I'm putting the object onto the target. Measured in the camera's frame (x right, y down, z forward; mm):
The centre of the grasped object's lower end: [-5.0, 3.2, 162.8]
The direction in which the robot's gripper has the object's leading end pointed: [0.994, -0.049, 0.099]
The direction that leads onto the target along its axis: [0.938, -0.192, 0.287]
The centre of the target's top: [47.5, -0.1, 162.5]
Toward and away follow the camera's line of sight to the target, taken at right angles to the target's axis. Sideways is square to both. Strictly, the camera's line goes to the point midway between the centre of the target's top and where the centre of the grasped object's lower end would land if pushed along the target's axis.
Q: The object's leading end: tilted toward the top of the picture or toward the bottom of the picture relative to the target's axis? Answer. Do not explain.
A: Down

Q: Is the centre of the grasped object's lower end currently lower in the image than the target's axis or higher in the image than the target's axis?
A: Higher

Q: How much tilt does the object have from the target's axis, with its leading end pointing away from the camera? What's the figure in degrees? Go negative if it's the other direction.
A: -11

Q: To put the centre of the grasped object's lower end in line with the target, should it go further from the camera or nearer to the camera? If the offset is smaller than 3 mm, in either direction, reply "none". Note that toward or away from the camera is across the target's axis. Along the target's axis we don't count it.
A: Nearer
